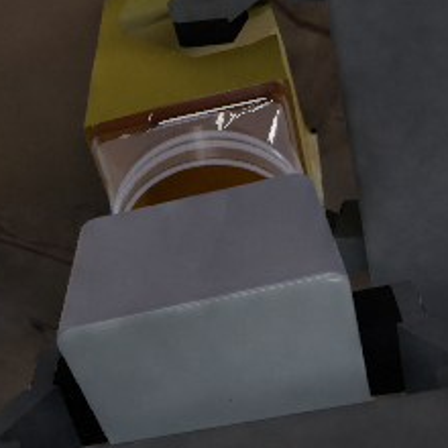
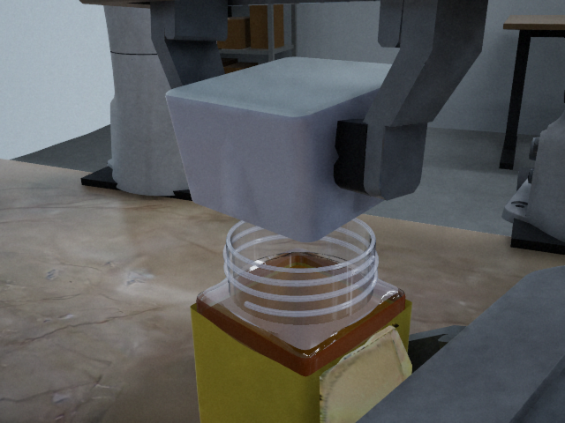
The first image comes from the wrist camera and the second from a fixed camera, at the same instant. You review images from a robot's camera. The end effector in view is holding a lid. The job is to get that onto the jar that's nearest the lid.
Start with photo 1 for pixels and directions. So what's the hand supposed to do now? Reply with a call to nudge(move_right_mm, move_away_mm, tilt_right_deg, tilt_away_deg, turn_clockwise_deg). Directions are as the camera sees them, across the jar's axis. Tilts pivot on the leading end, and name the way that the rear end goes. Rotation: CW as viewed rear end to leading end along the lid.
nudge(-0.5, 0.5, 0, -5, 0)
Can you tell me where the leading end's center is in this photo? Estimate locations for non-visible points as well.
(219, 282)
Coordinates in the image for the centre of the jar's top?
(213, 246)
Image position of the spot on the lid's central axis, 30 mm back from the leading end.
(228, 381)
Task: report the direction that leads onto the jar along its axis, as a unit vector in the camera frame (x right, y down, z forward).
[-0.07, -0.58, 0.81]
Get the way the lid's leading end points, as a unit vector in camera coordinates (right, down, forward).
[-0.07, -0.64, 0.76]
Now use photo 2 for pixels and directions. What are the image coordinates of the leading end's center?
(302, 190)
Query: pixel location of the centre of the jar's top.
(300, 234)
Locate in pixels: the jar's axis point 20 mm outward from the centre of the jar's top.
(300, 175)
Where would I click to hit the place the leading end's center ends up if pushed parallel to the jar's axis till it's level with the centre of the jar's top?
(302, 234)
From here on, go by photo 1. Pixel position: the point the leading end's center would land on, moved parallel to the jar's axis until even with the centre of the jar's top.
(215, 244)
